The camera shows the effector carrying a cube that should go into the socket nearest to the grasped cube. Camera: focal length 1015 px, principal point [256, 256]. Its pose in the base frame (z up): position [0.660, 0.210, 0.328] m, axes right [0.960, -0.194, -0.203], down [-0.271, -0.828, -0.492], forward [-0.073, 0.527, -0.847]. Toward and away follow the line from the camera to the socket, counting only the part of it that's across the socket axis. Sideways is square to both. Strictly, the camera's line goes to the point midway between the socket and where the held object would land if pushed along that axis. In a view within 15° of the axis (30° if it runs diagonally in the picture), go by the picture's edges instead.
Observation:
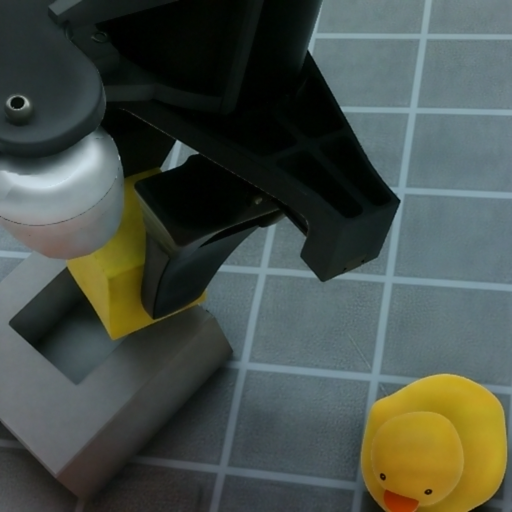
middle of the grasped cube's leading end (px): [136, 283]
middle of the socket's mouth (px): [82, 314]
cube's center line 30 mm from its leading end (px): [134, 230]
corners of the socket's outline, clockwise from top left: [6, 323], [88, 245], [159, 304], [75, 388]
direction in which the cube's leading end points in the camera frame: [-0.08, 0.57, 0.82]
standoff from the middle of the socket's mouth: 12.9 mm
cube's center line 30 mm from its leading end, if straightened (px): [106, 238]
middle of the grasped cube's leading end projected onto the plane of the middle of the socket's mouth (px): [147, 300]
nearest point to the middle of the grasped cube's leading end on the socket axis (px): [68, 297]
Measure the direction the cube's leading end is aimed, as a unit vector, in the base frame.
[-0.29, -0.03, -0.96]
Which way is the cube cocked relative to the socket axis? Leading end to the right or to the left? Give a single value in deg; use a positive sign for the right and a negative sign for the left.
-16.2
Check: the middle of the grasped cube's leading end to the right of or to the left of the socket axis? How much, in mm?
right, 21.0 mm
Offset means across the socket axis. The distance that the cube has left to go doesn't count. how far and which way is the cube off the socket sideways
21.0 mm right
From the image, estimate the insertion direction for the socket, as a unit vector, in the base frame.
[0.00, 0.00, -1.00]
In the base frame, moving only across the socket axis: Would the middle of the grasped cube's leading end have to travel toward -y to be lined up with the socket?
no
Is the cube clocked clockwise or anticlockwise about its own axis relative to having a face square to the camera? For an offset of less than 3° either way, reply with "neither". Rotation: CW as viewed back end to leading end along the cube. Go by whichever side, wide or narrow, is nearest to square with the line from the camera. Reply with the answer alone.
anticlockwise
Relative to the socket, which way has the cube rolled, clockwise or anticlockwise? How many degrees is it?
clockwise, 15.3°
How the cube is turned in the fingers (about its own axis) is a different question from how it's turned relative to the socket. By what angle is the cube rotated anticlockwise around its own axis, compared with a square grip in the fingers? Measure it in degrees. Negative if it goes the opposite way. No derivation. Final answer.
-5.6
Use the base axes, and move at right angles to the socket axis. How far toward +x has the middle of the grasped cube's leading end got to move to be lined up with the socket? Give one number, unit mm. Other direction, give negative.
-23.7
